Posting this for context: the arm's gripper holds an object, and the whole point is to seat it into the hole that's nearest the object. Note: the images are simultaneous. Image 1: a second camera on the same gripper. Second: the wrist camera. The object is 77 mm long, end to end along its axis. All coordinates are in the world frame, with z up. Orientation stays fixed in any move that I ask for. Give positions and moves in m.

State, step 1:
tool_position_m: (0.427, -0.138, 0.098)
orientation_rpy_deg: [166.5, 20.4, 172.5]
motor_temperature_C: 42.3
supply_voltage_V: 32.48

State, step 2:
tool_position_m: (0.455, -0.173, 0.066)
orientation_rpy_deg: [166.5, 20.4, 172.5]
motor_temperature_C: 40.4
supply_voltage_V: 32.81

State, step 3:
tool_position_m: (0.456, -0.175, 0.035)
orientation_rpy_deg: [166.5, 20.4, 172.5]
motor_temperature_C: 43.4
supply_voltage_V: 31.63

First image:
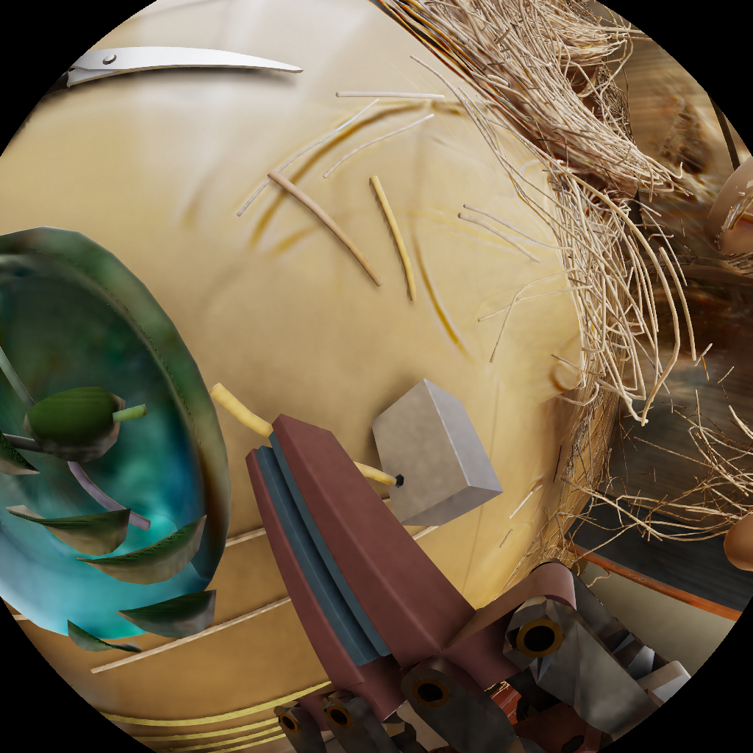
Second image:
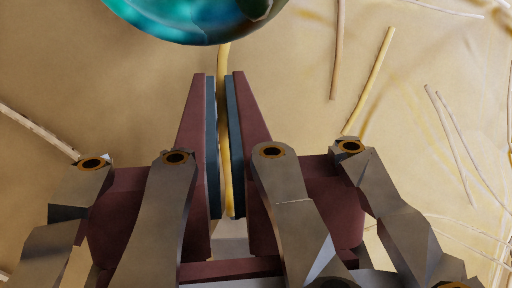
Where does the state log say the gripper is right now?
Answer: (0.456, -0.175, 0.035)
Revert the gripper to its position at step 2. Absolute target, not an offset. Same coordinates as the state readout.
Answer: (0.455, -0.173, 0.066)
